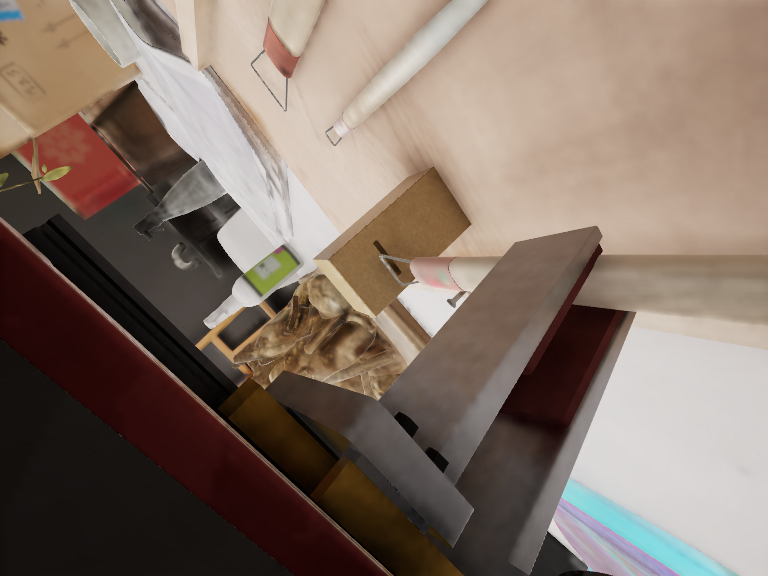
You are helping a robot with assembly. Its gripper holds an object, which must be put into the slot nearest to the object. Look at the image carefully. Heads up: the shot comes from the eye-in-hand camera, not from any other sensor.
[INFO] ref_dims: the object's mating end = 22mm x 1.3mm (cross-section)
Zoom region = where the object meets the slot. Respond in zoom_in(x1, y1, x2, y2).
zoom_in(350, 210, 480, 340)
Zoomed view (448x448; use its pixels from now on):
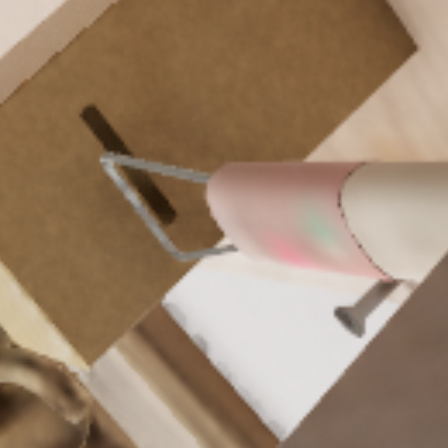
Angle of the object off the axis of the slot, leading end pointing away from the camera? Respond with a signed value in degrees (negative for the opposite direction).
-1
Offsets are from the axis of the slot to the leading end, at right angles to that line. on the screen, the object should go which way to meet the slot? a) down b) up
b
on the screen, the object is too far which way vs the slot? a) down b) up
a
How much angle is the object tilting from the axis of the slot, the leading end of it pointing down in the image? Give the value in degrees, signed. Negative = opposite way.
0
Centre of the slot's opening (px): (129, 165)
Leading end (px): (137, 207)
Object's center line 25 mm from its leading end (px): (212, 211)
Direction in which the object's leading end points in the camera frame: [-0.41, -0.07, 0.91]
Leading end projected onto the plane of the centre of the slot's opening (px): (132, 207)
